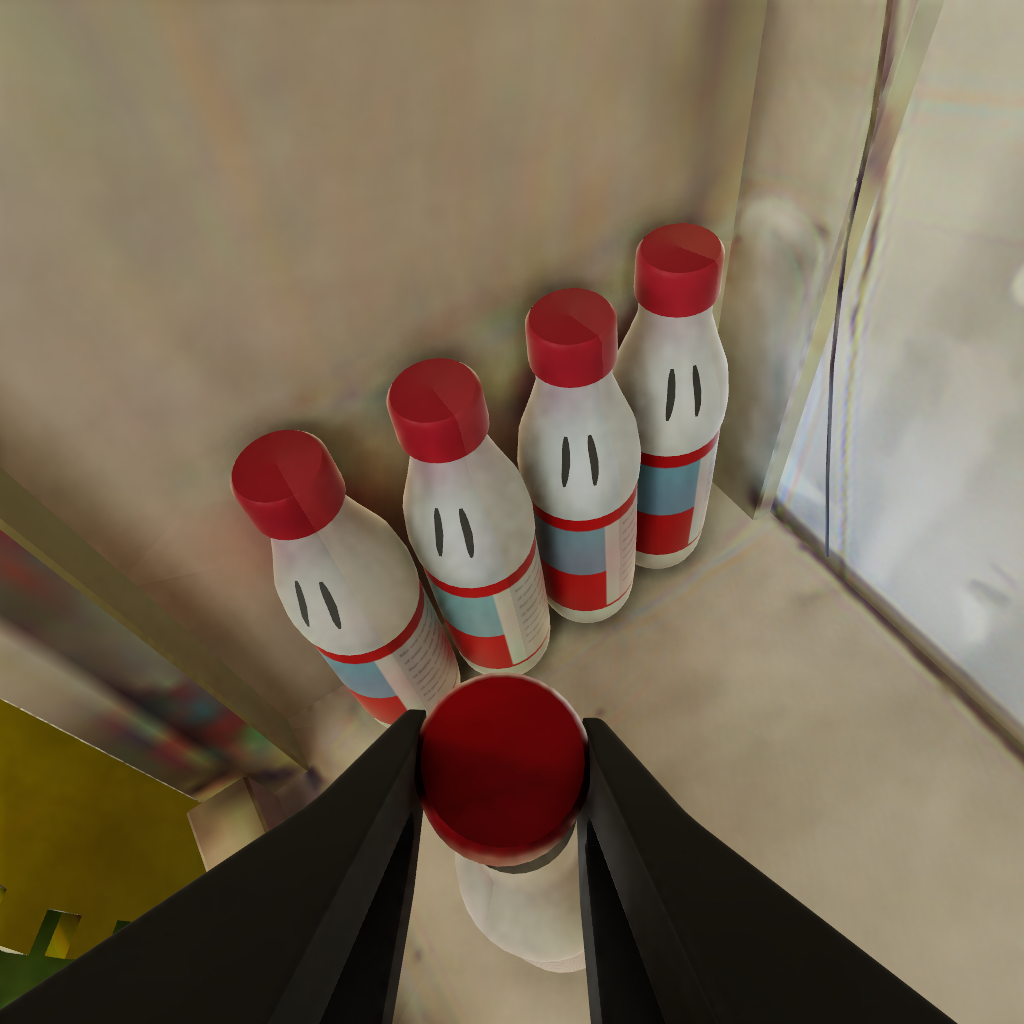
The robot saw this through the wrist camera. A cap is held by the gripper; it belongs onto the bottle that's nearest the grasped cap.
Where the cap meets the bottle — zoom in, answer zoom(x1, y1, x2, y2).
zoom(380, 630, 640, 890)
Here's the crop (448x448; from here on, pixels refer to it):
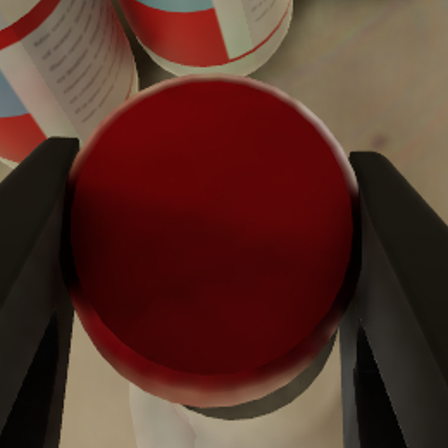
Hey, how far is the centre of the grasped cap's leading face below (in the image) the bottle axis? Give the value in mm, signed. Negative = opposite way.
0
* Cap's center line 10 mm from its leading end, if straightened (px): [195, 218]
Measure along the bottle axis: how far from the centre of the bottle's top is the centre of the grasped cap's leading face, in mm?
Hard to tell from nearly end-on: probably 9 to 24 mm. A look from the side would settle it.
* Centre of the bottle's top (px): [235, 304]
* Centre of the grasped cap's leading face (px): [210, 250]
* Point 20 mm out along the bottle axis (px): [210, 252]
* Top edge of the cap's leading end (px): [211, 109]
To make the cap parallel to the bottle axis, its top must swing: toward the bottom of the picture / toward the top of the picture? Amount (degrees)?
5.3 degrees up
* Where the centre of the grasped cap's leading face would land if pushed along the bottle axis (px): [233, 299]
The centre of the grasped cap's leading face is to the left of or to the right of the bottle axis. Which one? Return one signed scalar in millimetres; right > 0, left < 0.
0
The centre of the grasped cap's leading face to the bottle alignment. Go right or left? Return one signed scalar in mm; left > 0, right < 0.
0
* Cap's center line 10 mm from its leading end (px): [211, 230]
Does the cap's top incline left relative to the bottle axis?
No
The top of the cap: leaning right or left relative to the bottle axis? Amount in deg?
7.6 degrees right
